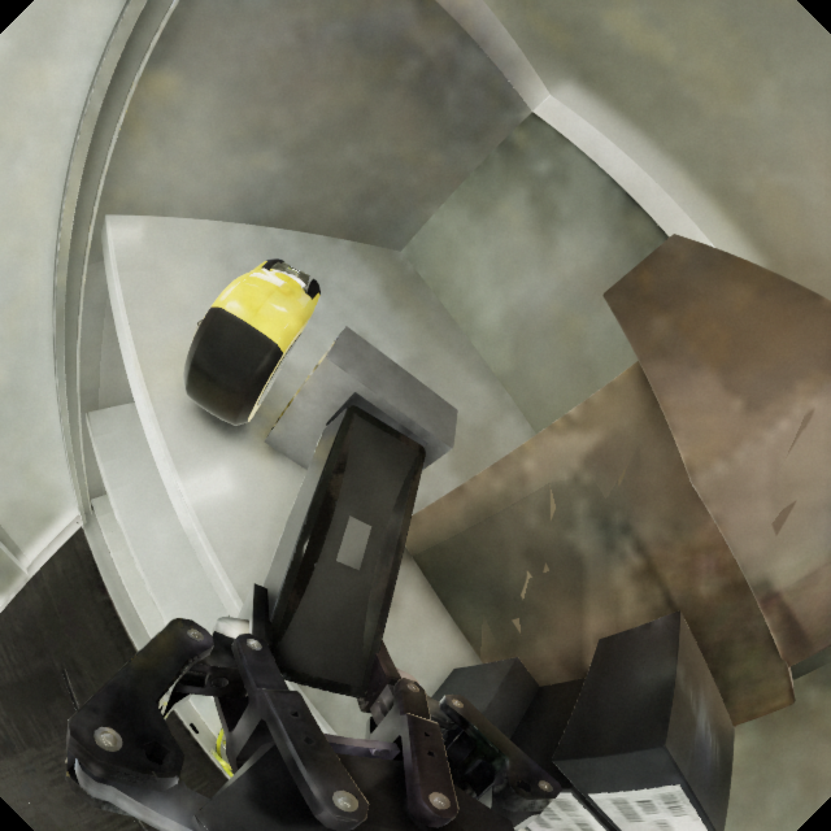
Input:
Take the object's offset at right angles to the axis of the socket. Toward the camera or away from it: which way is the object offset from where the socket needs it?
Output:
Toward
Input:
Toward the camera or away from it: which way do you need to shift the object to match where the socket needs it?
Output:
Away
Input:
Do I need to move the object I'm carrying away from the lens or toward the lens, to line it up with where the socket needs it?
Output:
I need to move it away from the lens.
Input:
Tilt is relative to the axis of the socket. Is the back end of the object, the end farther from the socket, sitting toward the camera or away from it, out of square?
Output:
Away from it
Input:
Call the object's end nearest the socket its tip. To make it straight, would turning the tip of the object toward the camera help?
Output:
No
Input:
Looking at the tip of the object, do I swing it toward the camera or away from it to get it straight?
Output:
Away
